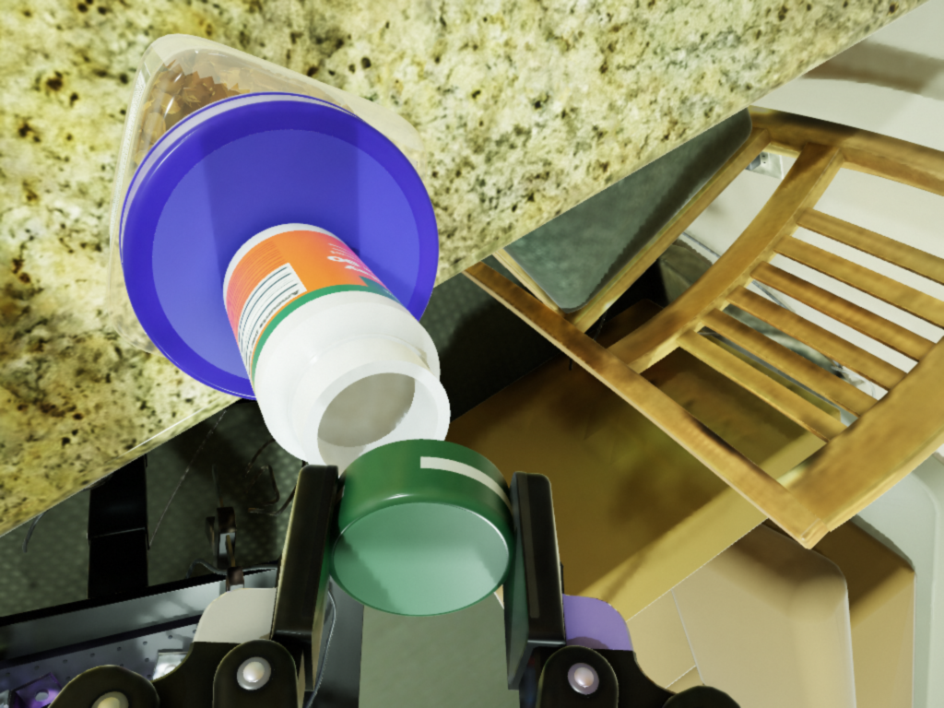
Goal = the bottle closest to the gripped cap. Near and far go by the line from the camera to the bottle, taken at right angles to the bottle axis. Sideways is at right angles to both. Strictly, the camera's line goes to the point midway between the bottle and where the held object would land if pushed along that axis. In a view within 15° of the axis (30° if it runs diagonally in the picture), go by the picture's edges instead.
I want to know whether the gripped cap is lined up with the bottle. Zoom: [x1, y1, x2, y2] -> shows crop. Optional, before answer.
[240, 330, 570, 660]
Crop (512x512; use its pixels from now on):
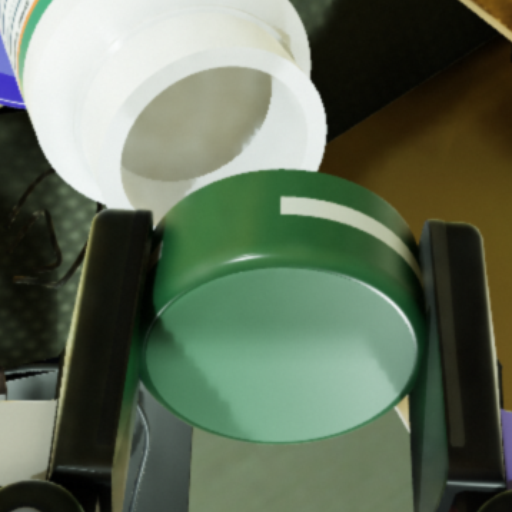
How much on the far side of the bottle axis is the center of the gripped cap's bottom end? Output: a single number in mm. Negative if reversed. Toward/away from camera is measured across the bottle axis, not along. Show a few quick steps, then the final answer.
Leading end at (283, 271), bottle at (217, 153)
Gap along the axis ≈ 28.2 mm
Pushed straight on, it lands at (220, 168)
Its miss has a component of 13.9 px to the far side
Scale that way ≈ 5.04 px/mm
Offset = 13.9 / 5.04 = 2.8 mm
=> 2.8
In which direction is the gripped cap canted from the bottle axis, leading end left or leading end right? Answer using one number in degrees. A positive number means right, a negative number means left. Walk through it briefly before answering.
Leading end at (283, 271)
10 mm back along its center line: (281, 328)
If it were straight, that would be at (309, 316)
The difference has a component of 30.4 px left
At about 7.73 px/mm, that's 30.4 / 7.73 = 3.9 mm
Its rear end leans asin(3.9 / 10) = 23° that way, so its leading end points right
=> 23
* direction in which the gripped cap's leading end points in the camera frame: [-0.05, -0.57, 0.82]
